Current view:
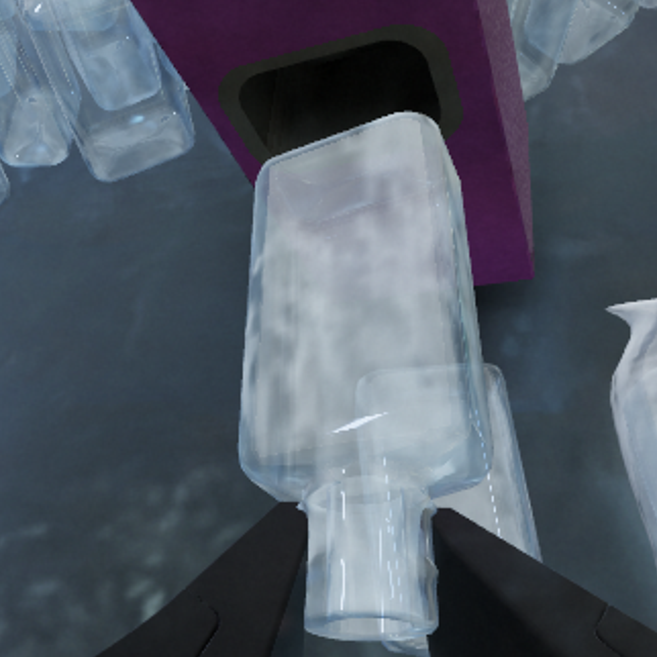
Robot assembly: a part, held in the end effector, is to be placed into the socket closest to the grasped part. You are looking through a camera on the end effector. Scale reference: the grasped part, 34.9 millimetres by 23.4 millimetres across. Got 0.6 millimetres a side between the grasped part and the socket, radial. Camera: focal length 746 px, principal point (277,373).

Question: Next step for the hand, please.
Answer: Tilt the part's rear end 4.3 degrees to the left and 5.3 degrees further from the camera, pivoting on its leading end. Twist it 4.1 degrees clockwise, as seen from its rear end. Shift the part 4.1 mm to the left and 2.3 mm nearer to the camera. Then slide it straight in.
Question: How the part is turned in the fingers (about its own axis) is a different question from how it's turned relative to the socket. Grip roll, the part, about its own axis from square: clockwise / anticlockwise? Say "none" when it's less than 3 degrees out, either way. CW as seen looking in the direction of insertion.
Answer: Anticlockwise
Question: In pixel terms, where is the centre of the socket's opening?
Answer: (339,108)
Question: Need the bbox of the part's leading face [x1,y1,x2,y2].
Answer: [258, 107, 455, 228]
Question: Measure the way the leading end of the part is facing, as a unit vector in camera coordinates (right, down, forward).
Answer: [0.03, -0.86, 0.51]
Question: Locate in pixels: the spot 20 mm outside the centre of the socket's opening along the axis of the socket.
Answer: (331,192)
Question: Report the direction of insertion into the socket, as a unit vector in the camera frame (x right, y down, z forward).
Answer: [0.11, -0.90, 0.42]
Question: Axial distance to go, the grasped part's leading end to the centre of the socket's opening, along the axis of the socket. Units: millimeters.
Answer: 13.5 mm
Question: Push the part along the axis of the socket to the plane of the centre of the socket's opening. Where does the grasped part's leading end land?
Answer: (360,118)
